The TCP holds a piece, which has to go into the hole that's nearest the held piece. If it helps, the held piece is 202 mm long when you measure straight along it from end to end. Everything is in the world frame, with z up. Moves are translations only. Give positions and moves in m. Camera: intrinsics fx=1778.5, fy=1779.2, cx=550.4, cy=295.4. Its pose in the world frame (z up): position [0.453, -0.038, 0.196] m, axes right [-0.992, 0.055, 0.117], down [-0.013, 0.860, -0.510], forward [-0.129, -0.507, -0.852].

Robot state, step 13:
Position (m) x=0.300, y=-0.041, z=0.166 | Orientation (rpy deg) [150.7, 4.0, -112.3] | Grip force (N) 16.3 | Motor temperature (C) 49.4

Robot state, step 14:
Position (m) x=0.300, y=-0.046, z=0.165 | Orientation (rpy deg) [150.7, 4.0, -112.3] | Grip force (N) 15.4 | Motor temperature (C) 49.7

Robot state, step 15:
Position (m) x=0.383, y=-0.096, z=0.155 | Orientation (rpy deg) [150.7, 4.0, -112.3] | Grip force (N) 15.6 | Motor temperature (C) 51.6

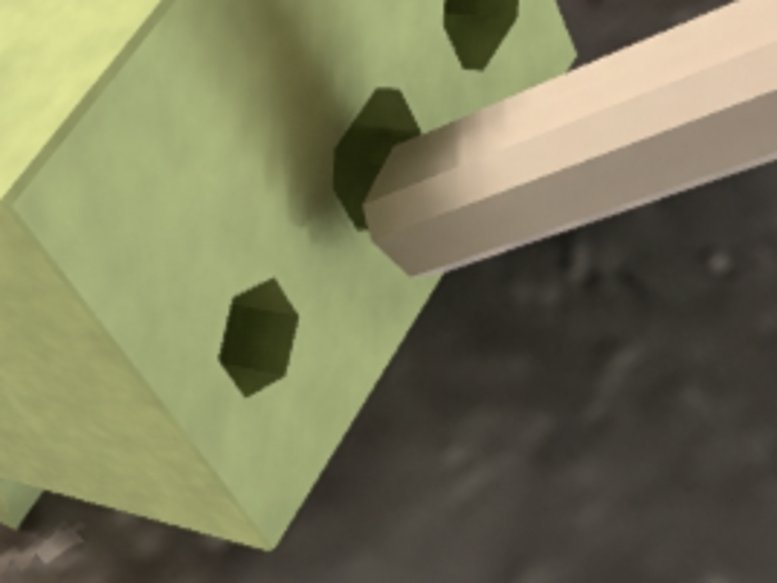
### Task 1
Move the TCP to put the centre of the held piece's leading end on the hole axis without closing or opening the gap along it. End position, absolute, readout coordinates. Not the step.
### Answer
x=0.381, y=-0.100, z=0.155
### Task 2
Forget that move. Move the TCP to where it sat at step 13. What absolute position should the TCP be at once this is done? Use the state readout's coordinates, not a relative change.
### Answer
x=0.300, y=-0.041, z=0.166
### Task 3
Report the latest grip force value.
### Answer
15.6 N
